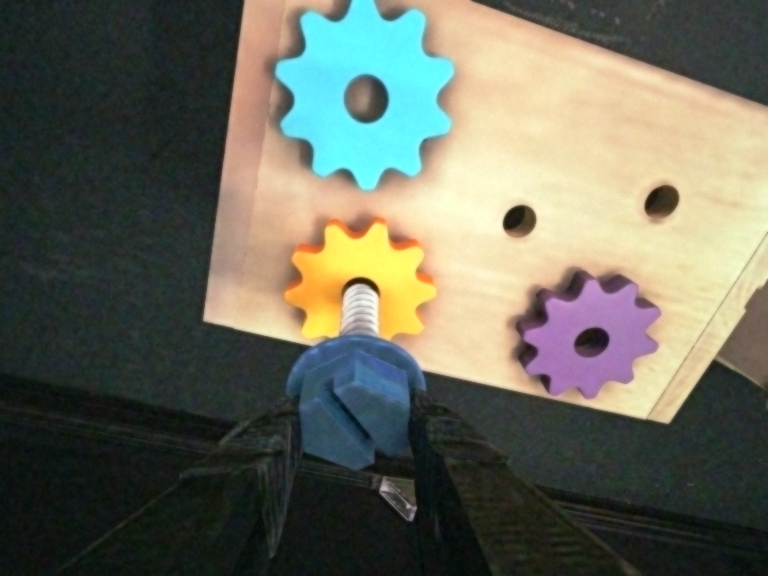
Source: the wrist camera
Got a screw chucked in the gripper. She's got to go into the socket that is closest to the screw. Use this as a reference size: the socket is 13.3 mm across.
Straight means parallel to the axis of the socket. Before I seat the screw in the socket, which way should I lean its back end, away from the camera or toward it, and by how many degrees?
Toward the camera, by 6 degrees.
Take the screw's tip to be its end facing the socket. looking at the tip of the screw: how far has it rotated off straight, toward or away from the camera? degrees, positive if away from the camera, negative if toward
-6°
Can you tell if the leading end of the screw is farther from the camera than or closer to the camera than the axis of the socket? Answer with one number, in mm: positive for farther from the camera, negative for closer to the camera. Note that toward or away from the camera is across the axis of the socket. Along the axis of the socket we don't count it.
0
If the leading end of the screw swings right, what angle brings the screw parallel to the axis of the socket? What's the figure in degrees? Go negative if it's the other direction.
0
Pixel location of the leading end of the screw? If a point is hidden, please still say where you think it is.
[359, 297]
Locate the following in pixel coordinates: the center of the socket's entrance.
[360, 295]
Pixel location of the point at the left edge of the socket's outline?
[341, 294]
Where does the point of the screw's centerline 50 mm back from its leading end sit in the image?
[353, 400]
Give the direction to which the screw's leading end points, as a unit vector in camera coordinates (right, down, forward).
[-0.03, -0.48, 0.88]
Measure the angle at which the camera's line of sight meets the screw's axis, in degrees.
30°
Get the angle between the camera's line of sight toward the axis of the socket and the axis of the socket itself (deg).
24°
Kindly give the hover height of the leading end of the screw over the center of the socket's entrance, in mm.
2 mm
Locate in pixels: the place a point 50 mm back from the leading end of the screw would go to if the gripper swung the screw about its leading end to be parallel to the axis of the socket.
[355, 384]
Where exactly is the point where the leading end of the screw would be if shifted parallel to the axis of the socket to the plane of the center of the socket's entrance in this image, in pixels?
[359, 294]
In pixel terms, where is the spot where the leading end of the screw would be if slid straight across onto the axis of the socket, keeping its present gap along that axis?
[360, 297]
